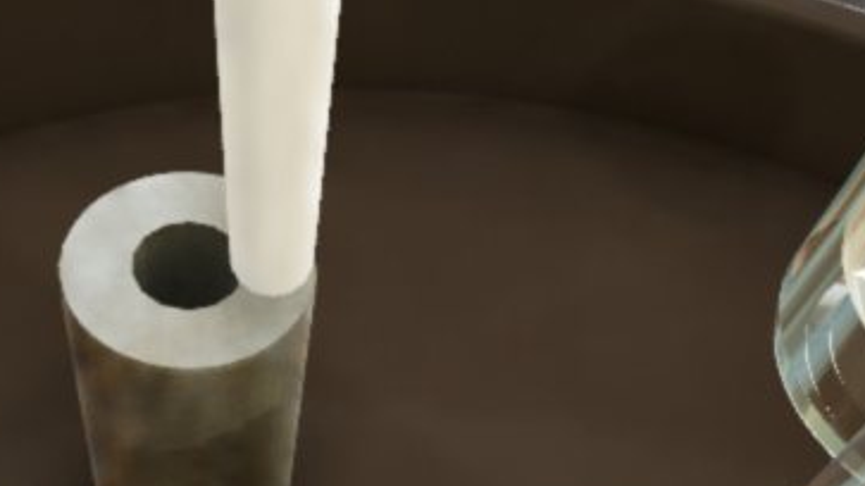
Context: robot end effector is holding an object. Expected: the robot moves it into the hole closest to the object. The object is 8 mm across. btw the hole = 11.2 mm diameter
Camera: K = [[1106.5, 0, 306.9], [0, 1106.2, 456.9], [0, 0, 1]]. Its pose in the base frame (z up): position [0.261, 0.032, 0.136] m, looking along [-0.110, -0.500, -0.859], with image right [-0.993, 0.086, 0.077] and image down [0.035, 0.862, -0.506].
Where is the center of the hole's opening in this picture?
(188, 264)

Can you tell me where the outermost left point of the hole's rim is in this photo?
(130, 262)

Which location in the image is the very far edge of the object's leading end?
(271, 219)

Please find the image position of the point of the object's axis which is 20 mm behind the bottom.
(273, 146)

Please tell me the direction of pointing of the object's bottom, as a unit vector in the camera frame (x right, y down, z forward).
[-0.04, 0.26, 0.96]

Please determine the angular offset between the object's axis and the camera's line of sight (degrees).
25

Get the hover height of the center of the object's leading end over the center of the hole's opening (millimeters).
3

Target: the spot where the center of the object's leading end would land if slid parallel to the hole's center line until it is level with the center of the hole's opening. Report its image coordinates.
(270, 279)

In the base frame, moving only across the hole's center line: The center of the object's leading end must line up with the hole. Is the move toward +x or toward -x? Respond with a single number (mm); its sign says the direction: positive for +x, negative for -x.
8

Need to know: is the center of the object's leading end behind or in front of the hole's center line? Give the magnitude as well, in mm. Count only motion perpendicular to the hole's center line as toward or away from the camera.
1 mm in front

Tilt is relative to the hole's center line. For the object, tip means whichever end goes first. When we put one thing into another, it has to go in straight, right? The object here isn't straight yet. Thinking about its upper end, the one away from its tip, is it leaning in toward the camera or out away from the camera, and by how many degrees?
In toward the camera, 15 degrees.

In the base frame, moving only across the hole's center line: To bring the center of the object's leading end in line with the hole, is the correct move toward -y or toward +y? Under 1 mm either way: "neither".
-y

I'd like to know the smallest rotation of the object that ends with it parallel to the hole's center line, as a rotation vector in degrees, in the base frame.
[15, -3, 0]

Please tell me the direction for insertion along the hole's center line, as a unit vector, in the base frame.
[0.00, 0.00, -1.00]

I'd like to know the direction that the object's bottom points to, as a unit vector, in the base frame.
[-0.06, -0.26, -0.96]
